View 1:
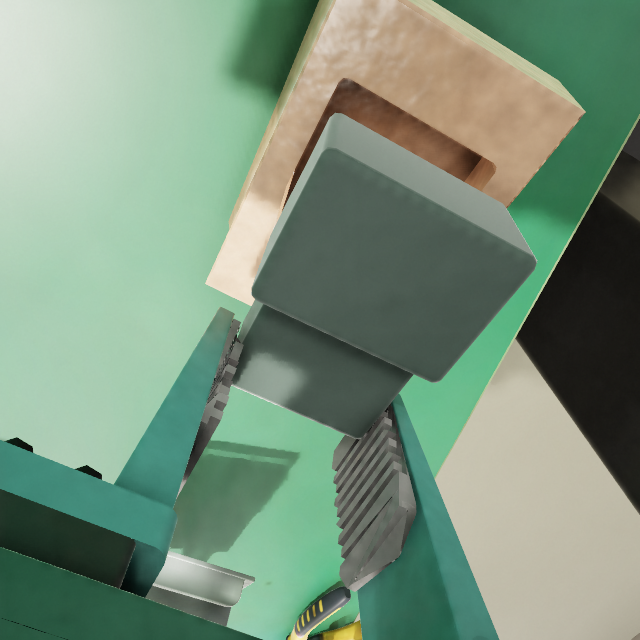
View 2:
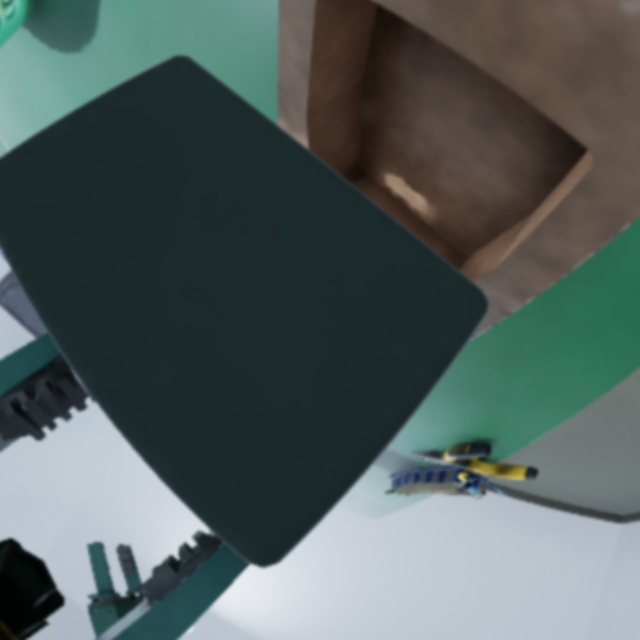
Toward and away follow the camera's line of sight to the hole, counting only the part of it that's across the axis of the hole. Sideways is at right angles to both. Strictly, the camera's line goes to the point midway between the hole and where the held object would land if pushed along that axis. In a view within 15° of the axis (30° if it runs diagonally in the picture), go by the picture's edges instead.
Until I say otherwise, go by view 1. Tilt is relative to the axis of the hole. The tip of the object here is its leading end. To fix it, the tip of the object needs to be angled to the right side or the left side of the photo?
It needs to be angled to the right side.
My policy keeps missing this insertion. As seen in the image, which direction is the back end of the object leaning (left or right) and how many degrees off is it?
Right, 3 degrees
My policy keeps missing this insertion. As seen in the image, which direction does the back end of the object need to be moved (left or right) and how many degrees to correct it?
Left, 3 degrees
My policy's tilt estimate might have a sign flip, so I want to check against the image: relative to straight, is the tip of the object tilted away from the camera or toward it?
The tip is tilted away from the camera.
